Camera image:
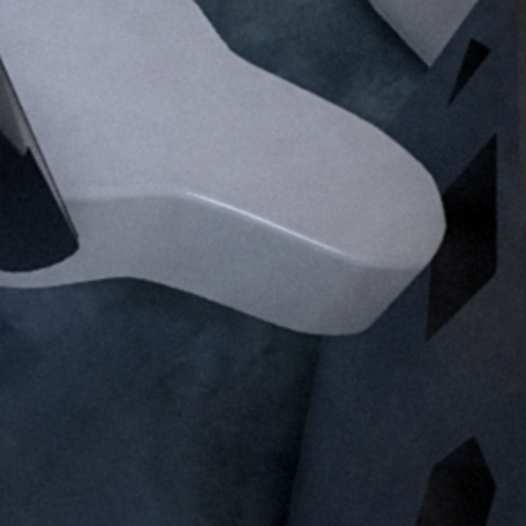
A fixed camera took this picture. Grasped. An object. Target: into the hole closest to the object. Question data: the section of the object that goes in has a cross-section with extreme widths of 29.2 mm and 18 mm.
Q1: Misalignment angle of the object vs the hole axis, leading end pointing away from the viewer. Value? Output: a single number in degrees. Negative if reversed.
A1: 0
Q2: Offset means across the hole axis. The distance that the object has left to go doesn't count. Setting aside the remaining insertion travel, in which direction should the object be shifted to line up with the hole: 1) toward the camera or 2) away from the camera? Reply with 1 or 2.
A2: 2
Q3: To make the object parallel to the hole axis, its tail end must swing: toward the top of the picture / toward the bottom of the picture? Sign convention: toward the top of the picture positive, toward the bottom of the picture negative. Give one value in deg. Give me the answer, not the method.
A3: -1
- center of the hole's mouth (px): (462, 233)
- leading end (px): (417, 259)
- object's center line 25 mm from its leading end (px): (268, 191)
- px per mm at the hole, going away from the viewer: 2.3
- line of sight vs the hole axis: 69°
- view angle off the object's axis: 70°
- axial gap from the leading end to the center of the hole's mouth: 5.8 mm
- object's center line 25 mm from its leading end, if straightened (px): (266, 194)
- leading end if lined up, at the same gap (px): (431, 219)
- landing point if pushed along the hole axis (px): (449, 273)
